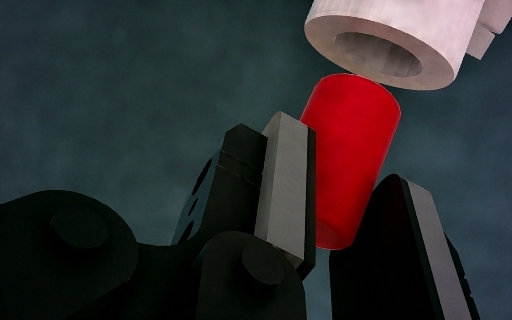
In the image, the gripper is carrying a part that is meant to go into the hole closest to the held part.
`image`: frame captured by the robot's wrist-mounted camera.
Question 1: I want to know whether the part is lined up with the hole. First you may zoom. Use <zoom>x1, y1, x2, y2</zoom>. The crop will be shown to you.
<zoom>212, 0, 512, 300</zoom>
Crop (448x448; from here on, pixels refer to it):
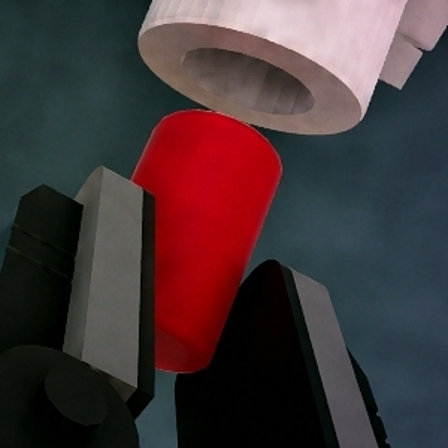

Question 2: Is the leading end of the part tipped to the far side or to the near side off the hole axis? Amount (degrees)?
Far side, 15°

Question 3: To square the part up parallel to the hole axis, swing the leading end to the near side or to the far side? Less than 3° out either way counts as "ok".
Near side

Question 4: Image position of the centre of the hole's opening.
(246, 83)

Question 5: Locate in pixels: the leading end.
(219, 148)

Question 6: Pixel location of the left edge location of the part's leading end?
(156, 123)

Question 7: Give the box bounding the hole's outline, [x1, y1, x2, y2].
[180, 48, 313, 115]

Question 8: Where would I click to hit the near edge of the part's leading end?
(233, 112)

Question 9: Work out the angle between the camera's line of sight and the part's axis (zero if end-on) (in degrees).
58°

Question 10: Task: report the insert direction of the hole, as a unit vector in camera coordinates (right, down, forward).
[0.38, -0.92, 0.13]

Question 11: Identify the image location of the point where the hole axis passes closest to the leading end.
(220, 148)
